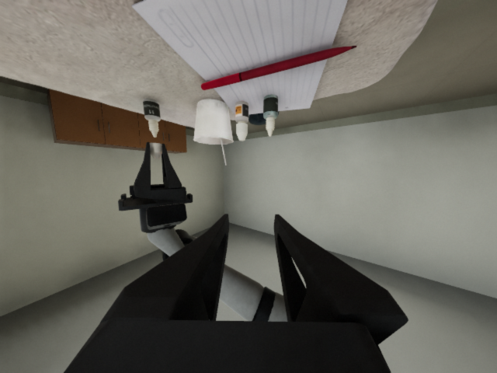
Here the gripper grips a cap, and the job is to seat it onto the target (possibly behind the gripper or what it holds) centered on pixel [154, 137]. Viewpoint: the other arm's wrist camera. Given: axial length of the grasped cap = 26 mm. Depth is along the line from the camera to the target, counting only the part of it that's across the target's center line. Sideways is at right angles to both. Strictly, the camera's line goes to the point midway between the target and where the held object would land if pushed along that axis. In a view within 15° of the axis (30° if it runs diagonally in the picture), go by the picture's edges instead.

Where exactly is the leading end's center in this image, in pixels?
(155, 143)

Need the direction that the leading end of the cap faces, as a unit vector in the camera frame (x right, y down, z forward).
[-0.01, -0.99, -0.15]

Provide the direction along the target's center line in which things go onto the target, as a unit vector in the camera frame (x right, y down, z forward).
[0.00, -0.99, -0.12]

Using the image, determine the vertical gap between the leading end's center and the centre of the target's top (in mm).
9.8

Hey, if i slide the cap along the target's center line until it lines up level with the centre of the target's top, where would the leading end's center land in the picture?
(154, 137)
